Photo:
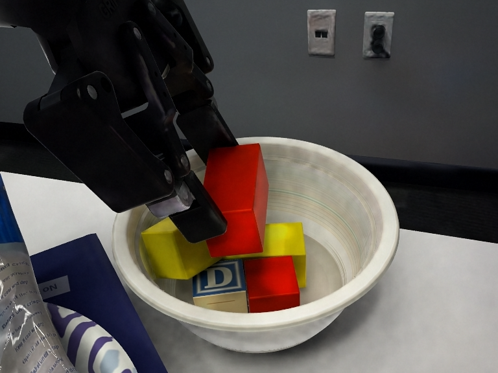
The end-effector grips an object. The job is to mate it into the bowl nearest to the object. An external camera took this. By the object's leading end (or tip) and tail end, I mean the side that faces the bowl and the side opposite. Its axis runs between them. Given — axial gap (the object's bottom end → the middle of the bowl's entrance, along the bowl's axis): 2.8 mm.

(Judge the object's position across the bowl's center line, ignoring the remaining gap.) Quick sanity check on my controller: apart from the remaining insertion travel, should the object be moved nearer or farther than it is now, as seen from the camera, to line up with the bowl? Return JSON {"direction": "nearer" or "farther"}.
{"direction": "farther"}
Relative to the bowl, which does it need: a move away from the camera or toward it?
away
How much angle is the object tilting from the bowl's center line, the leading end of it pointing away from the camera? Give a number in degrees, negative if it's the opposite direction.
-1
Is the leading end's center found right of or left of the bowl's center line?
left
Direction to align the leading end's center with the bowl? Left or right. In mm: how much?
right, 7 mm
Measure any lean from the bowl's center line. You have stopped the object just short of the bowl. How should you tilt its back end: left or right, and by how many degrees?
Right, 5°
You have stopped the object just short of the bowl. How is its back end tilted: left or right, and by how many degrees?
Left, 5°
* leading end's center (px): x=241, y=219
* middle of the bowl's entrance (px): x=254, y=214
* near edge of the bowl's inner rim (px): x=263, y=313
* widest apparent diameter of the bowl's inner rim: 254 px
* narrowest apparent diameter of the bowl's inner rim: 166 px
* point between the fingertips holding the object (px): x=223, y=200
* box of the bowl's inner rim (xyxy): [128, 144, 382, 311]
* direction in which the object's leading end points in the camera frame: [0.16, 0.78, 0.60]
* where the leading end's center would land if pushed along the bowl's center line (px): x=242, y=222
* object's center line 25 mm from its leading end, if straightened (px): x=238, y=182
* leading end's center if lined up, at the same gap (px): x=253, y=210
